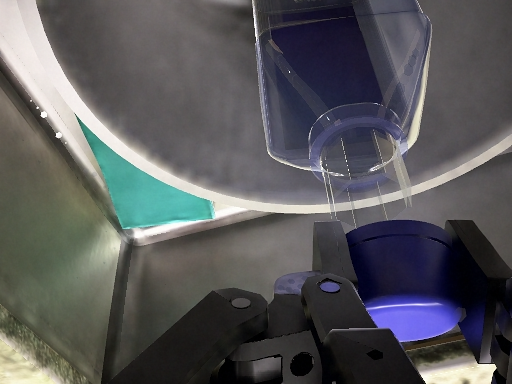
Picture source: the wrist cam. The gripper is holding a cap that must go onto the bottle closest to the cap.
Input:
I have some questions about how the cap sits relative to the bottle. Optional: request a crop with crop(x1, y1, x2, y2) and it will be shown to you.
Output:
crop(240, 100, 510, 370)
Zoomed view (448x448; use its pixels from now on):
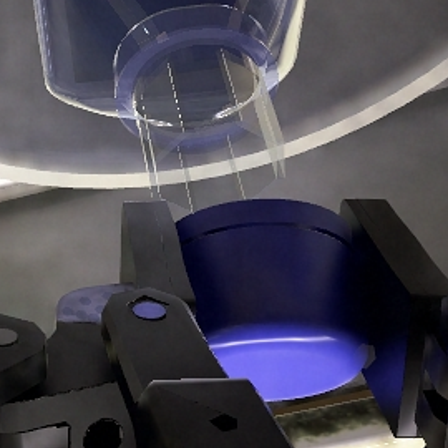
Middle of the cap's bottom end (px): (253, 245)
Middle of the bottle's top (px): (216, 171)
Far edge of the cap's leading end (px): (264, 283)
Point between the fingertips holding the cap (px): (246, 259)
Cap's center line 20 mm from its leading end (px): (265, 360)
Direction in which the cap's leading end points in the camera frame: [0.02, -0.85, 0.53]
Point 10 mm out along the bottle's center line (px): (227, 213)
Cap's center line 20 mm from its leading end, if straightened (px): (281, 348)
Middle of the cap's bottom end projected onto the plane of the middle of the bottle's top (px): (230, 162)
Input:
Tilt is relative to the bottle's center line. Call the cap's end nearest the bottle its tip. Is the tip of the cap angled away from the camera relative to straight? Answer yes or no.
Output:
no
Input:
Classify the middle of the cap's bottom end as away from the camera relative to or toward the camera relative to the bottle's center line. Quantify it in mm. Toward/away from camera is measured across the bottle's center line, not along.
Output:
Toward, 1.6 mm
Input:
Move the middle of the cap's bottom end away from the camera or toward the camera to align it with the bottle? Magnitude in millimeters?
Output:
Away, 1.6 mm
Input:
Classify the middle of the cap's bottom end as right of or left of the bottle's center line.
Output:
Right
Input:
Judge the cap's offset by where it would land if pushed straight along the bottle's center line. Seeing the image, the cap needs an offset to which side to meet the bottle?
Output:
The left
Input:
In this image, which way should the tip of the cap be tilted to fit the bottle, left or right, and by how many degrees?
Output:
Left, 7.7 degrees
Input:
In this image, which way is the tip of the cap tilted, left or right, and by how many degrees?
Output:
Right, 7.7 degrees
